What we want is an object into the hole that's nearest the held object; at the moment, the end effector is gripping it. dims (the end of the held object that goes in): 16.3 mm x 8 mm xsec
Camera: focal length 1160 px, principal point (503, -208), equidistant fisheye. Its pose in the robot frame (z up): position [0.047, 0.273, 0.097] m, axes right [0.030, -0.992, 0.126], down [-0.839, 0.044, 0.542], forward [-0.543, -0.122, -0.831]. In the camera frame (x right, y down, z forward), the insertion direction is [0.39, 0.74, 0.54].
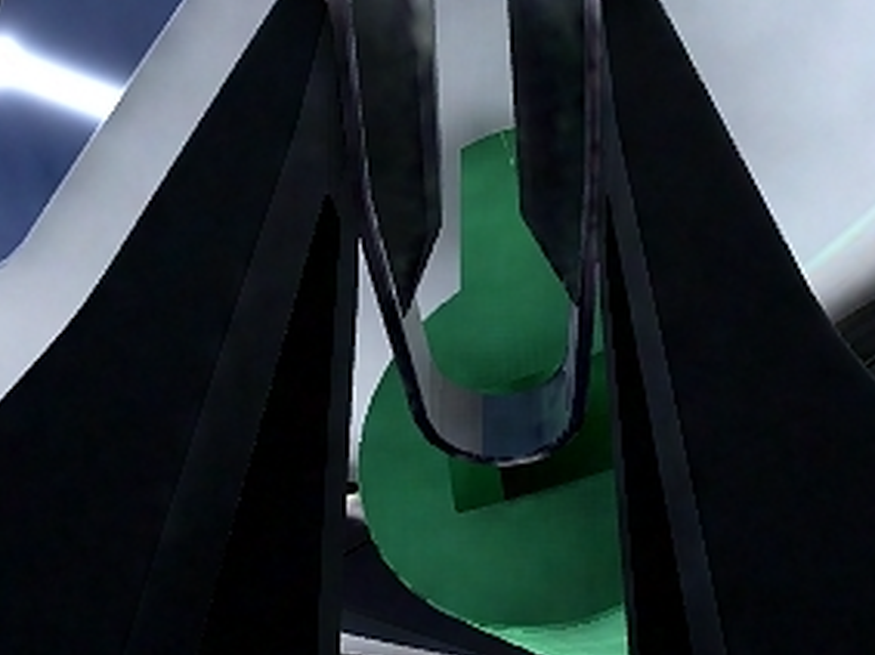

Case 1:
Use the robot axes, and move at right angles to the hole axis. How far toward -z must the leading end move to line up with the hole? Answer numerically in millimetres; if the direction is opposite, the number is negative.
5.0

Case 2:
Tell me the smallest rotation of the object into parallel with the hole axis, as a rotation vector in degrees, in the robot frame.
[5, -11, 23]

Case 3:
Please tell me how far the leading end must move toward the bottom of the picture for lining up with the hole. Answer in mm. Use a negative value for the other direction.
-5.0

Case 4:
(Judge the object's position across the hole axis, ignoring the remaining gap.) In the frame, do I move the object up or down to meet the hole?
up

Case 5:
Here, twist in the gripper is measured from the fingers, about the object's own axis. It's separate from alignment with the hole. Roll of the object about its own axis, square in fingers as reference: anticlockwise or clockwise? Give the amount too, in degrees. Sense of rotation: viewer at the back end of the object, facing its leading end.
Anticlockwise, 1°

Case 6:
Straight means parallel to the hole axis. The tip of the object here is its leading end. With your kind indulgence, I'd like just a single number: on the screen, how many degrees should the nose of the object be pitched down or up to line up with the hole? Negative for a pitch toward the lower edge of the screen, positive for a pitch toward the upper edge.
+15°

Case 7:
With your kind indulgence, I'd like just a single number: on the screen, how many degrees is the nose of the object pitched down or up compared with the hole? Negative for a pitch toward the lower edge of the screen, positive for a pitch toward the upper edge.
-15°

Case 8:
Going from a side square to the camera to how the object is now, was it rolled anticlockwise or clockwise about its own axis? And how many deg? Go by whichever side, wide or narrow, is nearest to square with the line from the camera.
Clockwise, 2°

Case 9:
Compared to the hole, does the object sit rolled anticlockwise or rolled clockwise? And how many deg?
Clockwise, 5°

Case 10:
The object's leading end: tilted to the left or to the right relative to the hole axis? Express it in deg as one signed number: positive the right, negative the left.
-21

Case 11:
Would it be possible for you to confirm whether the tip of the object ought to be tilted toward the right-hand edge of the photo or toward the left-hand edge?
It ought to be tilted toward the right-hand edge.

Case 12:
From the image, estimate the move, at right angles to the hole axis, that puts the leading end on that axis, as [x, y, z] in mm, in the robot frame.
[0.1, -0.3, -5.0]

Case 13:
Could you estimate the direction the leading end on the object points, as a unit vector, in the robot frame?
[-0.98, -0.04, 0.20]
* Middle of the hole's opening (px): (543, 429)
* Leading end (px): (502, 434)
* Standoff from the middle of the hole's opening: 11.6 mm
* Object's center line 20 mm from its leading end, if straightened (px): (405, 352)
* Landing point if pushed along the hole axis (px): (547, 471)
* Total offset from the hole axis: 5.0 mm
